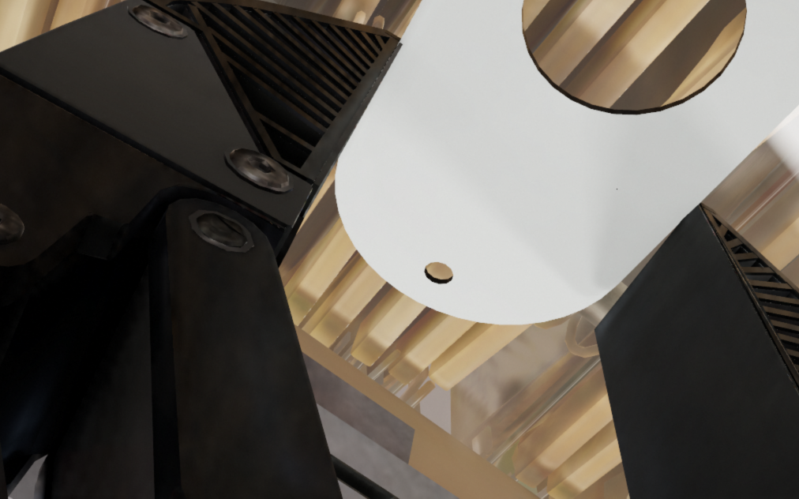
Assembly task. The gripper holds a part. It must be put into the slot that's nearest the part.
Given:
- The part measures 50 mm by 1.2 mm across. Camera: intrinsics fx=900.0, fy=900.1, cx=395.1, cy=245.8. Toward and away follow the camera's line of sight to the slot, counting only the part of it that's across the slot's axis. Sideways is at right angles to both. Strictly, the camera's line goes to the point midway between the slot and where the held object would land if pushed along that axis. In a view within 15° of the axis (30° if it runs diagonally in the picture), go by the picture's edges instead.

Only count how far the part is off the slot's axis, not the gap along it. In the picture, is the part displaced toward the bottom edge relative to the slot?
No

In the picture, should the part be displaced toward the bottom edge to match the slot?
Yes

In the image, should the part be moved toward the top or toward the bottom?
Bottom

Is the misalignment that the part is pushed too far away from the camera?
Yes

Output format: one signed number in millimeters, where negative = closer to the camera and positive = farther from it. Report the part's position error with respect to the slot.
28

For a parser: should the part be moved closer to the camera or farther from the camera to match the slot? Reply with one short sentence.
It should be moved closer to the camera.

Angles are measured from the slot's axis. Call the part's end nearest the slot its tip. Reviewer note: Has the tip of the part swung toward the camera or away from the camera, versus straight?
The tip has swung 2° away from the camera.

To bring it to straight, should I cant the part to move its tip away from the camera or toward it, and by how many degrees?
Tip toward the camera, 2°

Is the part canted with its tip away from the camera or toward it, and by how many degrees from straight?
Tip away from the camera, 2°

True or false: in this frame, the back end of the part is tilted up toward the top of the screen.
True

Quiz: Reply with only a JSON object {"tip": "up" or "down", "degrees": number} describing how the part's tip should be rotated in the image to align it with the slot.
{"tip": "up", "degrees": 11}
